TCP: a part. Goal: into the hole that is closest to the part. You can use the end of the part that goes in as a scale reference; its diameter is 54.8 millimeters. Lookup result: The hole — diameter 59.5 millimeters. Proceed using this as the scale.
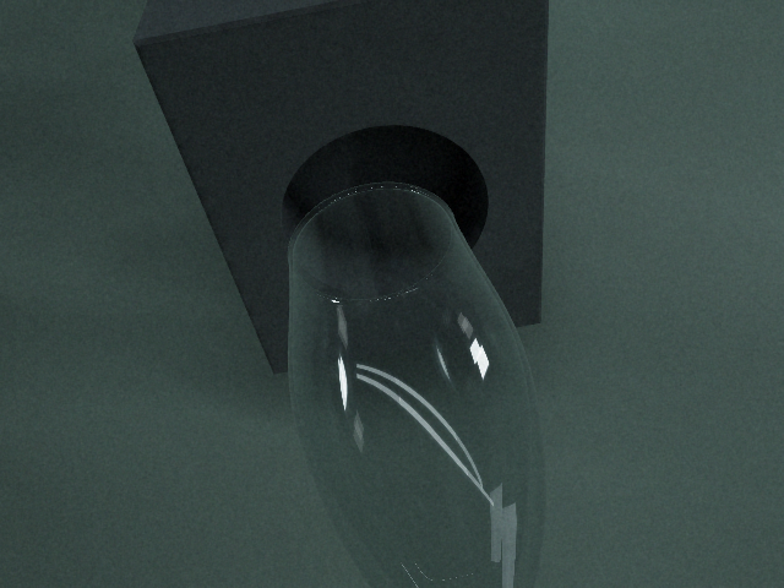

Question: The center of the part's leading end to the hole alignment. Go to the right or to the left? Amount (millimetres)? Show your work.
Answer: Leading end at (373, 246), hole at (386, 219)
Gap along the axis ≈ 4.4 mm
Pushed straight in, it lands at (371, 237)
Its miss has a component of 17.4 px to the left
Scale that way ≈ 3.46 px/mm
Offset = 17.4 / 3.46 = 5.0 mm
=> right, 5.0 mm
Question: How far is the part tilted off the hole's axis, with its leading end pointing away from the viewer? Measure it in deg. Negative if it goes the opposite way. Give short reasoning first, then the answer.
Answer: If it were straight, the part would be seen about 40° from end-on
It's seen about 48° from end-on
Its back end leans 48 - 40 = 8° away from the viewer, so its leading end points toward the viewer
=> -8
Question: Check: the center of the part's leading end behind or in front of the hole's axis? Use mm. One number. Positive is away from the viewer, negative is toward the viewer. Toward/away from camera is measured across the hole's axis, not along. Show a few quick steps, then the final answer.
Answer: Leading end at (373, 246), hole at (386, 219)
Gap along the axis ≈ 4.4 mm
Pushed straight in, it lands at (371, 237)
Its miss has a component of 15.1 px away from the viewer
Scale that way ≈ 2.73 px/mm
Offset = 15.1 / 2.73 = 5.5 mm
=> +5.5
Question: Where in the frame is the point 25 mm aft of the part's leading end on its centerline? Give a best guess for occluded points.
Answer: (390, 314)
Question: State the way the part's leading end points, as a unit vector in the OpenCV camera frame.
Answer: [-0.20, -0.76, 0.61]
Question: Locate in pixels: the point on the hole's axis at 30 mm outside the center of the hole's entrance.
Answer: (400, 290)
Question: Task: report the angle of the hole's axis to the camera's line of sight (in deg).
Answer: 38°
